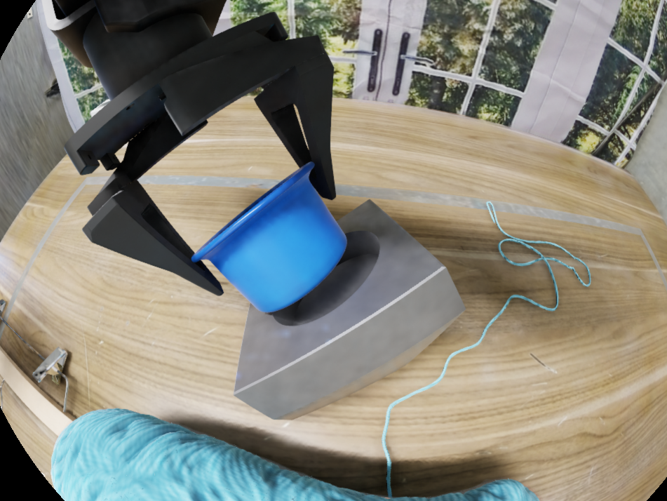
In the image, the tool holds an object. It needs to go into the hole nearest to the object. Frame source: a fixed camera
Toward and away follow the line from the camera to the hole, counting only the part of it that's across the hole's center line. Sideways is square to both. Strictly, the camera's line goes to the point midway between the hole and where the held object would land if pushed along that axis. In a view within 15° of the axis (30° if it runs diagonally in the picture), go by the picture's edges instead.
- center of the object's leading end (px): [301, 272]
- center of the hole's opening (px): [322, 273]
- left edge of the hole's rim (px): [272, 315]
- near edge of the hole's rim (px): [347, 299]
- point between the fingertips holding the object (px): [275, 241]
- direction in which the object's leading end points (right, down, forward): [0.55, 0.77, 0.33]
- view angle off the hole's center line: 64°
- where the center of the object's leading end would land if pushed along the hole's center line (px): [304, 276]

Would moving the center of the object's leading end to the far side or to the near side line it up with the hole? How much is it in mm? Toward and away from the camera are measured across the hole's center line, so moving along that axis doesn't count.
11.7 mm to the near side

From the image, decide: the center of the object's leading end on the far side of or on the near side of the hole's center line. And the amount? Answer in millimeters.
11.7 mm to the far side

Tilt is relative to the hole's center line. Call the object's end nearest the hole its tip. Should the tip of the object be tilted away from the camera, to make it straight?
Yes

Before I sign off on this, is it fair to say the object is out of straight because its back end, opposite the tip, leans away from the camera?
Yes
